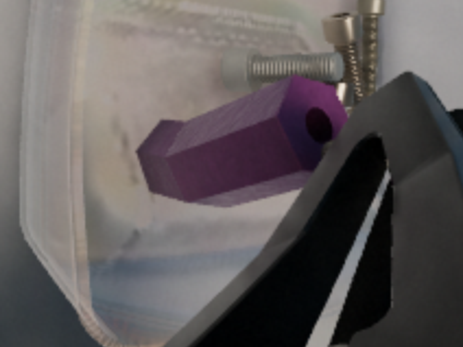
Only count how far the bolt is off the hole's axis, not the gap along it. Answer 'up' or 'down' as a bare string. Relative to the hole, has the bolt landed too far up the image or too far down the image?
down
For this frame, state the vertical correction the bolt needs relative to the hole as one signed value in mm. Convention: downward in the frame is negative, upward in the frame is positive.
+6.8 mm
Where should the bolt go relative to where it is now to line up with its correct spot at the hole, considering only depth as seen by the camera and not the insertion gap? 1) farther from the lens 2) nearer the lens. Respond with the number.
1
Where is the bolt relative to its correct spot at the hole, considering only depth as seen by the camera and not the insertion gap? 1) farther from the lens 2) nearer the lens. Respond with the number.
2
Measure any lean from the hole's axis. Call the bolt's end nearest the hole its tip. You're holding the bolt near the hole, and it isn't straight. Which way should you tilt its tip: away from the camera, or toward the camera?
toward
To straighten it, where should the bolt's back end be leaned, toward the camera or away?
It should be leaned away from the camera.
